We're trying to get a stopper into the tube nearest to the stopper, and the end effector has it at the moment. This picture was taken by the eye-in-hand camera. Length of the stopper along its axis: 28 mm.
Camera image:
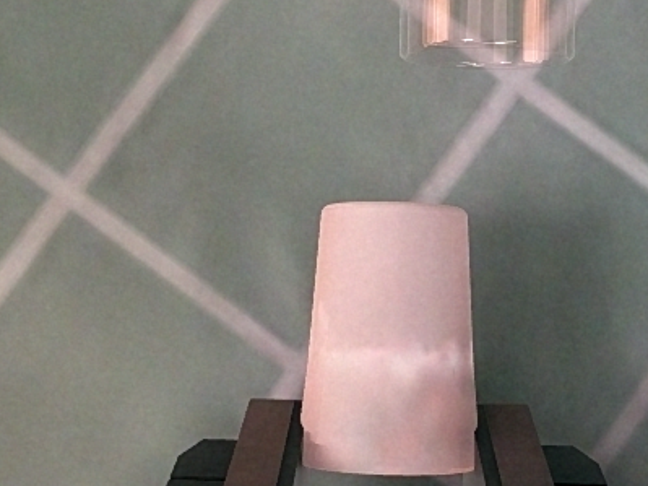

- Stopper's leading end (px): (394, 207)
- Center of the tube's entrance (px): (486, 58)
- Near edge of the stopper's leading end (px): (392, 200)
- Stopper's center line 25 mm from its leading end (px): (388, 438)
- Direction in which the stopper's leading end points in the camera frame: [0.03, -1.00, 0.05]
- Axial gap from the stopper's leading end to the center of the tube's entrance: 17.3 mm
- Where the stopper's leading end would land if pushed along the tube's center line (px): (397, 48)
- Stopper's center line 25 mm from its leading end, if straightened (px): (390, 436)
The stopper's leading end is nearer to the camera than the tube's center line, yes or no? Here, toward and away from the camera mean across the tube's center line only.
Yes
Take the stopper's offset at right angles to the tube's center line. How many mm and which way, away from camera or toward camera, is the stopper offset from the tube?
7.3 mm toward the camera.
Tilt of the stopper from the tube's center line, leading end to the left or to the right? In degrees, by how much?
Right, 0.2 degrees
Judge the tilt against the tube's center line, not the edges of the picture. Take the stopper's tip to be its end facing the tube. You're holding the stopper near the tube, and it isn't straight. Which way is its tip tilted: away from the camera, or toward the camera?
away
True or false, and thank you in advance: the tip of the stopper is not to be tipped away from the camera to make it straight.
True
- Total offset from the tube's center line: 12.2 mm
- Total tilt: 3.9 degrees
